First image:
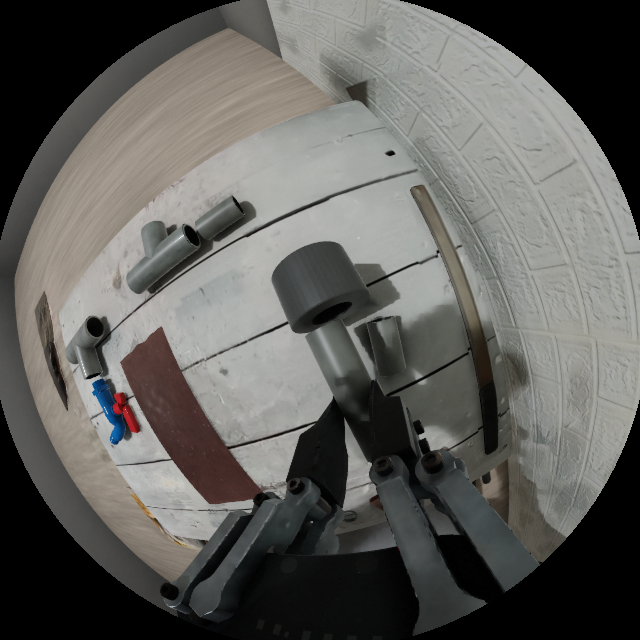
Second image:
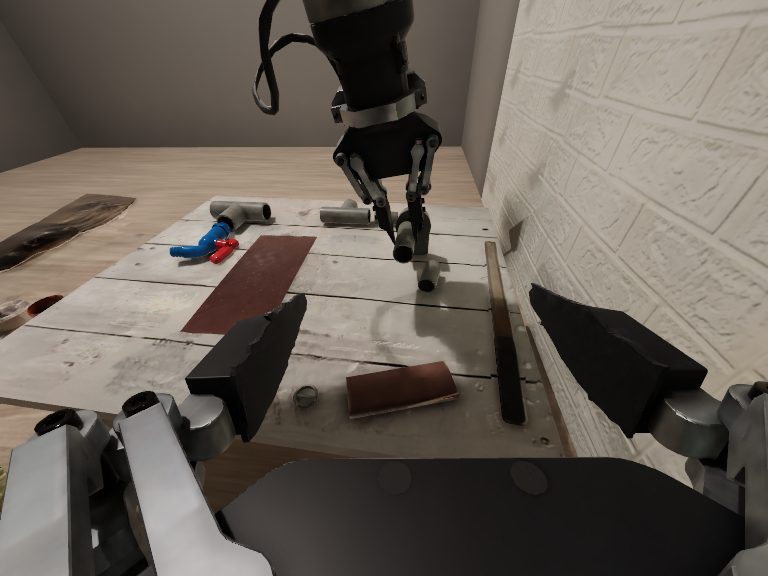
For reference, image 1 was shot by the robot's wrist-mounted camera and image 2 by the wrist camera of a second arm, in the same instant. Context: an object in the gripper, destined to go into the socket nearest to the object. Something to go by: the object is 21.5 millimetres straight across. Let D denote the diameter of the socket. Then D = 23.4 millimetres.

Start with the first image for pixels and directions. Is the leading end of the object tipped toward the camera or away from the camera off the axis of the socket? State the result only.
Toward

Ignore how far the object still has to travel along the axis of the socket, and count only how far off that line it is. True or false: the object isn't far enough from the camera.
False

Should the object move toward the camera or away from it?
toward

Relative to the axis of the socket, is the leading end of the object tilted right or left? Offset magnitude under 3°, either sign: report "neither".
neither

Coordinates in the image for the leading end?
(323, 328)

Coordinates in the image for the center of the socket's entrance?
(331, 313)

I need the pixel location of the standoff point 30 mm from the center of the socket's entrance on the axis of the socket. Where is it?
(357, 366)

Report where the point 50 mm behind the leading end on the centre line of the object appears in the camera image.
(364, 412)

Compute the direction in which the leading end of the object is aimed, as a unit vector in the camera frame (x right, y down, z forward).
[-0.44, -0.89, 0.15]

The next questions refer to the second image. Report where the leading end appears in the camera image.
(406, 229)

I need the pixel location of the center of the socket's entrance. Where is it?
(413, 227)

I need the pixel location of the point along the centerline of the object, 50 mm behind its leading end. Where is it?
(404, 244)

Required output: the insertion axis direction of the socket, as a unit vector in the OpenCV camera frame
[0.12, -0.39, 0.91]

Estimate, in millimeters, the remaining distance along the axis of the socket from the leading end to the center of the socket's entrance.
4.0 mm

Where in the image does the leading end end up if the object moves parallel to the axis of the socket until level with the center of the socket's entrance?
(407, 229)

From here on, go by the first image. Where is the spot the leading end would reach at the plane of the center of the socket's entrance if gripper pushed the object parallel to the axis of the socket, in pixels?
(320, 321)

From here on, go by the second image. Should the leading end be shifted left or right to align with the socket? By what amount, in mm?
Right, 7.5 mm
